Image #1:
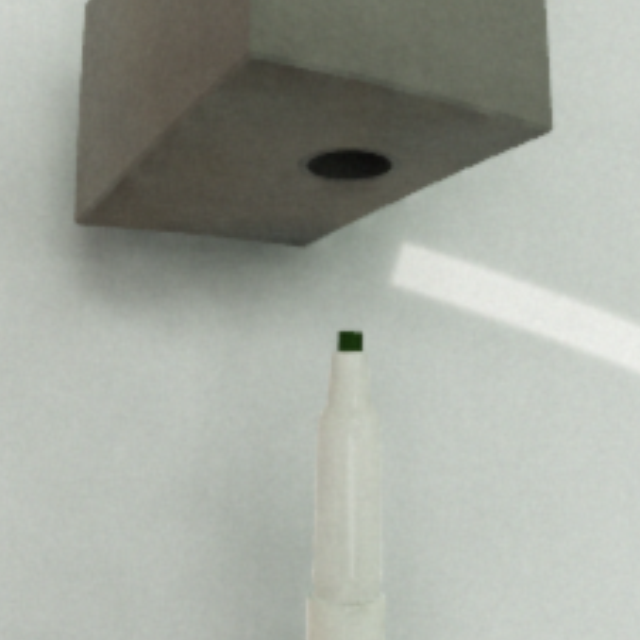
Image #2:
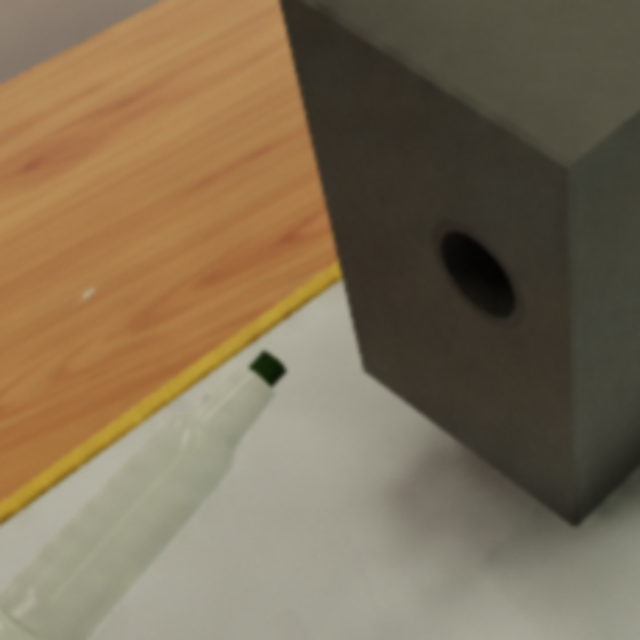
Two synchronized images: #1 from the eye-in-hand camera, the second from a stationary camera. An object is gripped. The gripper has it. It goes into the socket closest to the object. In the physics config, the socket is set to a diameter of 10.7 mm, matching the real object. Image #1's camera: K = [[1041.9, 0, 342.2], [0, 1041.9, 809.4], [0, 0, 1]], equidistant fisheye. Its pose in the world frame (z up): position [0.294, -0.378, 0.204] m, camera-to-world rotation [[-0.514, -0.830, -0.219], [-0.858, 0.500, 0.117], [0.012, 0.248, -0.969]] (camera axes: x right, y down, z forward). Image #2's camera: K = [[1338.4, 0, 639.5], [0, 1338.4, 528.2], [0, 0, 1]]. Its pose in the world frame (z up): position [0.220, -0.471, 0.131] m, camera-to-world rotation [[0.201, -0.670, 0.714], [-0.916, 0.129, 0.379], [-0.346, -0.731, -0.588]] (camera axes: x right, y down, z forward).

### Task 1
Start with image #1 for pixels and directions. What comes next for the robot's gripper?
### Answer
Tilt the object's rear end 11° to the near side, pivoting on its leading end. Move the object 6.3 mm to the far side. Then slide it straight in.
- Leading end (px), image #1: (350, 331)
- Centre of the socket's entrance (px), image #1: (349, 165)
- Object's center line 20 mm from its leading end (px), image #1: (348, 495)
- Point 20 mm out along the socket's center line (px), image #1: (350, 311)
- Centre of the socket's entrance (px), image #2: (477, 275)
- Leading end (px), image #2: (274, 361)
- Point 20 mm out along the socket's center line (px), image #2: (338, 388)
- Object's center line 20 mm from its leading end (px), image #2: (130, 521)
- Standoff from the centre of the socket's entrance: 24.0 mm
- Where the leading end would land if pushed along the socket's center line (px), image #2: (451, 223)
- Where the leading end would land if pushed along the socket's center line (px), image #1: (349, 148)
